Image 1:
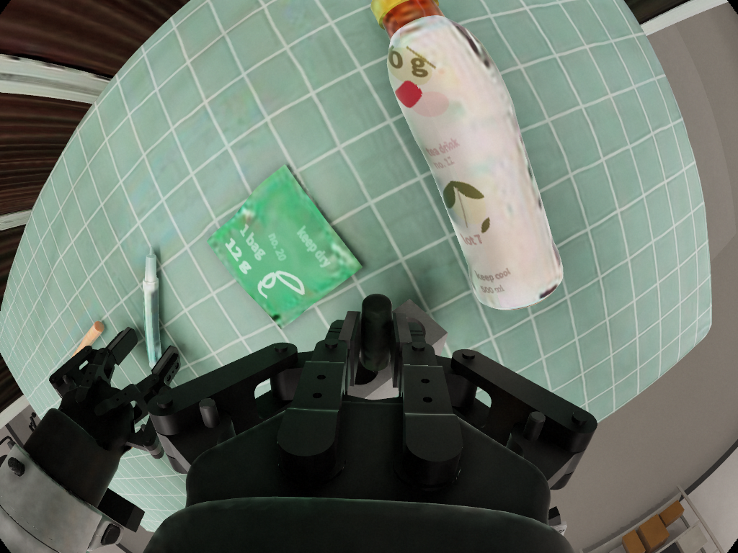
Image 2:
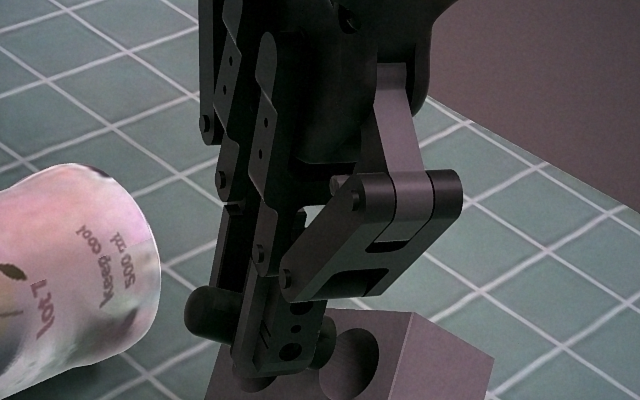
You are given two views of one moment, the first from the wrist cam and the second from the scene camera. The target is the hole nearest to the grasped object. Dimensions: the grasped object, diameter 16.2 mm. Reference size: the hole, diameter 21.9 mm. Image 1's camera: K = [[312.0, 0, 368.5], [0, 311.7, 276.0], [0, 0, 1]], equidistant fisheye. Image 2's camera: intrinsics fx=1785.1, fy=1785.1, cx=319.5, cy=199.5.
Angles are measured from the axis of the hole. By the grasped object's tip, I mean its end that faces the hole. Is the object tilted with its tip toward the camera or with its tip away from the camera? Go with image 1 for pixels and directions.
It's tilted 12° with its tip toward the camera.

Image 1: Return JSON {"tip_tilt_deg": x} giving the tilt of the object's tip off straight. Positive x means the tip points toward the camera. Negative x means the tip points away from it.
{"tip_tilt_deg": 12}

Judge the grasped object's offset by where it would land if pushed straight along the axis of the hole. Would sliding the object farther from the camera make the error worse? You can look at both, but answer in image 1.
Yes

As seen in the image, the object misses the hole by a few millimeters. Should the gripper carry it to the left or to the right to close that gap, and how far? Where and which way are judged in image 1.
To the left, 8.9 mm

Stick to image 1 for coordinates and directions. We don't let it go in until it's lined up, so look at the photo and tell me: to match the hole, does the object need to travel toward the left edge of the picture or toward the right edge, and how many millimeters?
Toward the left edge, 8.9 mm

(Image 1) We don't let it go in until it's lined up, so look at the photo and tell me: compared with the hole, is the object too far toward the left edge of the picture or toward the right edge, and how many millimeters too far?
Toward the right edge, 8.9 mm

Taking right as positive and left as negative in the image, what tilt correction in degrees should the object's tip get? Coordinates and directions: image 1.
3°

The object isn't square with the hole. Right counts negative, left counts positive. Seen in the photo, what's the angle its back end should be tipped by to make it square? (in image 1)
3°
